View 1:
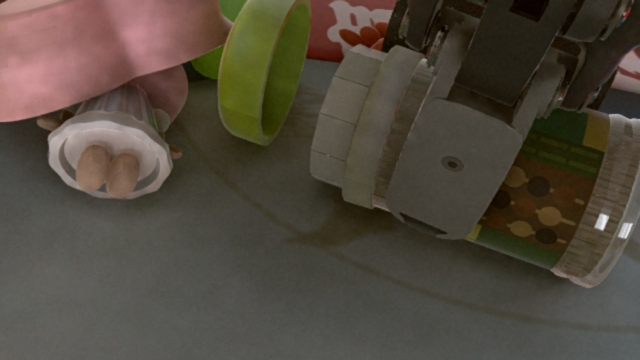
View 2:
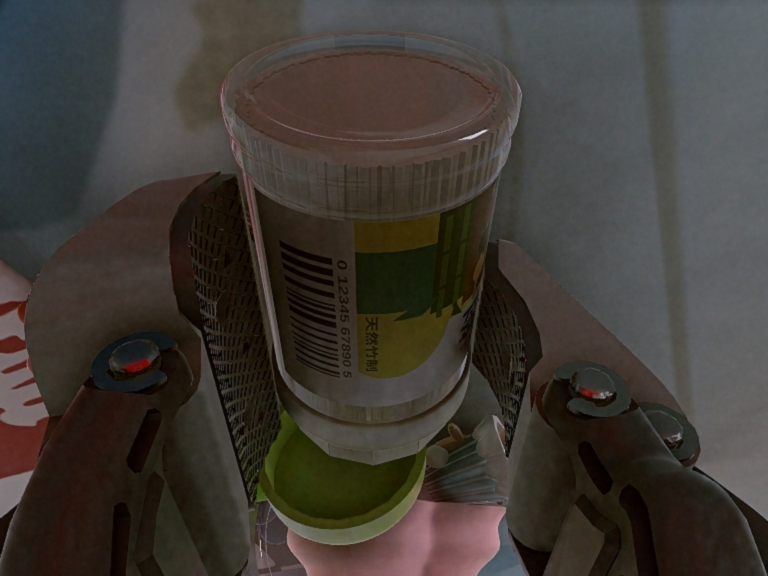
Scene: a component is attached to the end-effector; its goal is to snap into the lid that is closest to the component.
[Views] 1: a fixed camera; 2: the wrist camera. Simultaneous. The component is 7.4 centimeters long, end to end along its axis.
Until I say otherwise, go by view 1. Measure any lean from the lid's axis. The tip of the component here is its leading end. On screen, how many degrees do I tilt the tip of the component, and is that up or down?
1.8°, down
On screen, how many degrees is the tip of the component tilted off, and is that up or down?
1.8°, up
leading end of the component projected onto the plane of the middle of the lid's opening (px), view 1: (274, 94)
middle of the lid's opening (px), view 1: (286, 71)
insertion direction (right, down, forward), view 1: [-0.95, -0.29, 0.13]
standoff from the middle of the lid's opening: 18 mm
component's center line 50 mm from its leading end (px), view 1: (521, 174)
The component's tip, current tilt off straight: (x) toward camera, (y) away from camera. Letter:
y
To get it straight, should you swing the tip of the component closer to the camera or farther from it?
closer
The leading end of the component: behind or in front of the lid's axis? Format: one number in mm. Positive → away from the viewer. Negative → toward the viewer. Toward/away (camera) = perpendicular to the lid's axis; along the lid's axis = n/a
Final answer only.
-7
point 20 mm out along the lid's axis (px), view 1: (354, 91)
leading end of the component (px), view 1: (336, 112)
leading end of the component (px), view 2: (371, 392)
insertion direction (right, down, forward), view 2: [0.07, 0.74, 0.67]
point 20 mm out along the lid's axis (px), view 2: (330, 396)
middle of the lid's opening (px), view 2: (340, 444)
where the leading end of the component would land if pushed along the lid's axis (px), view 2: (377, 434)
